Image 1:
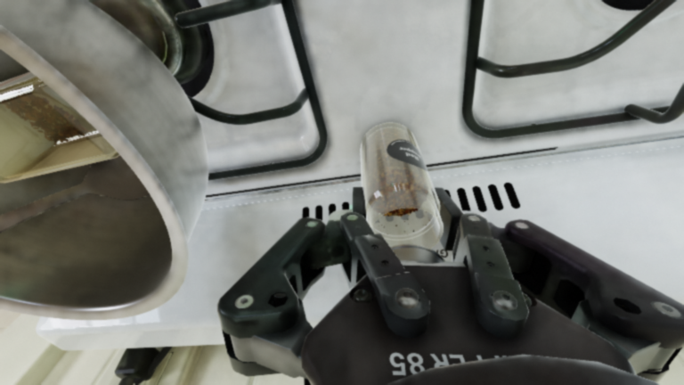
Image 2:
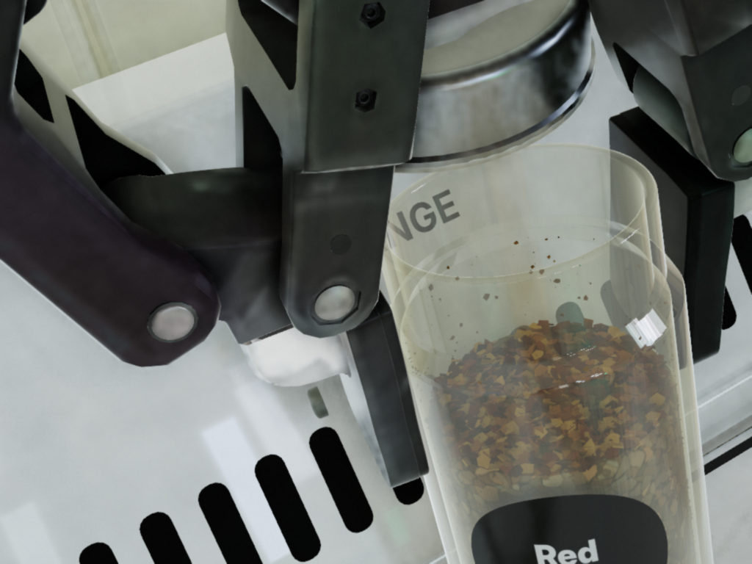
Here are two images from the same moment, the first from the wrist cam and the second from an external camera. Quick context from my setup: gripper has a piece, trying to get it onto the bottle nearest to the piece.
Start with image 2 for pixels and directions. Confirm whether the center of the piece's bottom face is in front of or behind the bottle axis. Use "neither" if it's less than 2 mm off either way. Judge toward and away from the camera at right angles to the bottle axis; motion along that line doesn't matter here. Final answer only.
Behind

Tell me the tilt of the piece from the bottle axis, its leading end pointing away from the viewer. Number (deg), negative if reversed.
14

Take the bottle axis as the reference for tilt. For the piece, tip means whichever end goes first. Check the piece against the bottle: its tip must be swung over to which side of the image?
Right

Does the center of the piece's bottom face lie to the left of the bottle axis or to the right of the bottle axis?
Left

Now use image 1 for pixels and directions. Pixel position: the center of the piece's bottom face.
(404, 280)

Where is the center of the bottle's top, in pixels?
(404, 233)

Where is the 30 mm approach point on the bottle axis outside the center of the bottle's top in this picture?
(414, 285)

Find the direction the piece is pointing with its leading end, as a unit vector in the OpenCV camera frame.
[0.03, -0.40, 0.92]

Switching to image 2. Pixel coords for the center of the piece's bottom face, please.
(436, 74)

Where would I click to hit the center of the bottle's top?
(511, 205)

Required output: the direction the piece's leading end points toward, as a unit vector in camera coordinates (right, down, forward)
[0.15, 0.70, 0.70]

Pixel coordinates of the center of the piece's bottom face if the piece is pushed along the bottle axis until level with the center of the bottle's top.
(454, 159)

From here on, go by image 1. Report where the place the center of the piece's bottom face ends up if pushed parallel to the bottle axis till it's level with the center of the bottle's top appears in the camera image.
(401, 258)

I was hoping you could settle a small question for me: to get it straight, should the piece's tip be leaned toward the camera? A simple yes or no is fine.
Yes
